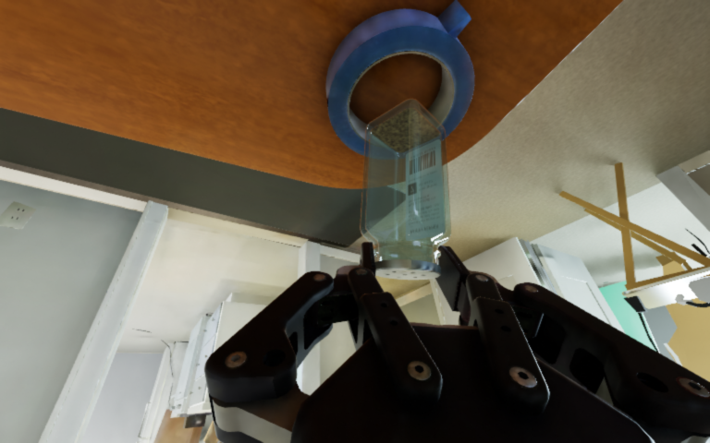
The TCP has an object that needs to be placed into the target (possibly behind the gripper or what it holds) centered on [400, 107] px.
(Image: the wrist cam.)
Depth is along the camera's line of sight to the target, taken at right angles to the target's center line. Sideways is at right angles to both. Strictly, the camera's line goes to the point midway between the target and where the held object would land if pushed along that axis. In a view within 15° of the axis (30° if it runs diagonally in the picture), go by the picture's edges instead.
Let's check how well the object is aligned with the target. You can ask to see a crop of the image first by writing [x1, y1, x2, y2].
[230, 0, 590, 360]
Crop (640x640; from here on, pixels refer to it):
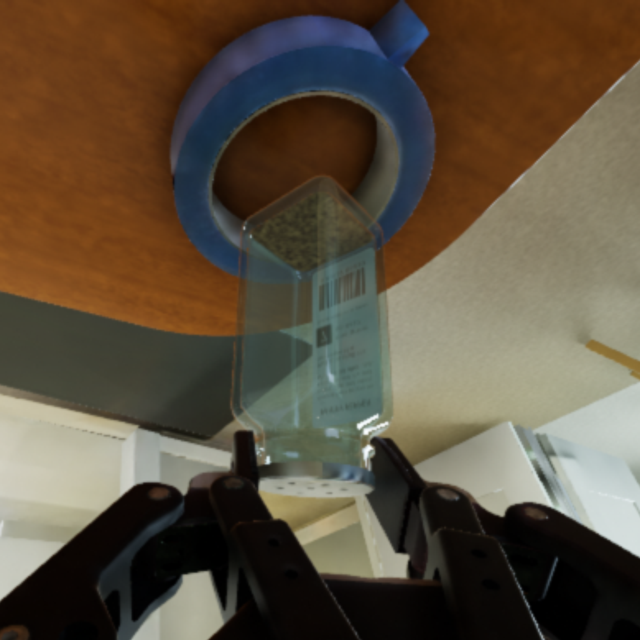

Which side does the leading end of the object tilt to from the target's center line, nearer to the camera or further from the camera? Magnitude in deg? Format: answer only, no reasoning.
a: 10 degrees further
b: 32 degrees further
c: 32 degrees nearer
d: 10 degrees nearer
d

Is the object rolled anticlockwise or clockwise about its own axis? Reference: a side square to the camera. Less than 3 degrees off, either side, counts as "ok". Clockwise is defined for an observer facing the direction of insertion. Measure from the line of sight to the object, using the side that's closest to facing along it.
Anticlockwise

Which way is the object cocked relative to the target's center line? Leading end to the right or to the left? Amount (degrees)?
Right, 13 degrees

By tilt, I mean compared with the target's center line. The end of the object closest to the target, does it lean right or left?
It leans right.

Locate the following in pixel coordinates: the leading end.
(311, 224)

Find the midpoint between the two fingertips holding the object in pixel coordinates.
(308, 455)

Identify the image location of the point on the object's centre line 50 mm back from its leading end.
(311, 336)

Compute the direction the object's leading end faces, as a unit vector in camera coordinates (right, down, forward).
[0.07, -0.94, 0.34]

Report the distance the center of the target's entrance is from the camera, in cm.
22.2 cm

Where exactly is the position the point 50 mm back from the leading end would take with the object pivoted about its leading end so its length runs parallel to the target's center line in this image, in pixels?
(338, 316)

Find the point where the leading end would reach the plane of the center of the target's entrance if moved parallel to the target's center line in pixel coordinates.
(302, 192)
